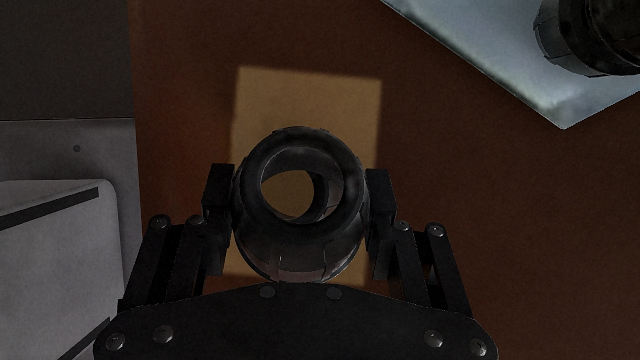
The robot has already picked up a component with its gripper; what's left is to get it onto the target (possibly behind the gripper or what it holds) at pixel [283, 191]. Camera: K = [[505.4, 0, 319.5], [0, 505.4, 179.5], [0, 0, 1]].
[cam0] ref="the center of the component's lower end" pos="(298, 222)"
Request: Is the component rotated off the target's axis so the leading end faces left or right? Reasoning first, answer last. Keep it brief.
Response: Leading end at (298, 222)
30 mm back along its center line: (300, 198)
If it were straight, that would be at (286, 244)
The difference has a component of 13.4 px right
At about 3.27 px/mm, that's 13.4 / 3.27 = 4.1 mm
Its rear end leans asin(4.1 / 30) = 8° that way, so its leading end points left
So: Left
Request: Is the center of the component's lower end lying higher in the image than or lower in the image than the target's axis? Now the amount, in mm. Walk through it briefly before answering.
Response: Leading end at (298, 222), target at (283, 191)
Gap along the axis ≈ 12.5 mm
Pushed straight on, it lands at (302, 214)
Its miss has a component of 23.2 px down in the image
Scale that way ≈ 2.56 px/mm
Offset = 23.2 / 2.56 = 9.1 mm
So: Lower, 9.1 mm
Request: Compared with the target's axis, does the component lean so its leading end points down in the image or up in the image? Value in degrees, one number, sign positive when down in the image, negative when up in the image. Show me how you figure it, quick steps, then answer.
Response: Leading end at (298, 222)
30 mm back along its center line: (300, 198)
If it were straight, that would be at (286, 244)
The difference has a component of 43.7 px up in the image
At about 3.23 px/mm, that's 43.7 / 3.23 = 13.5 mm
Its rear end leans asin(13.5 / 30) = 27° that way, so its leading end points down in the image
So: 27
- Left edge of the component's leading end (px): (233, 218)
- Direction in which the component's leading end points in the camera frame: [-0.06, 0.32, 0.95]
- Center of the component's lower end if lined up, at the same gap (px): (278, 197)
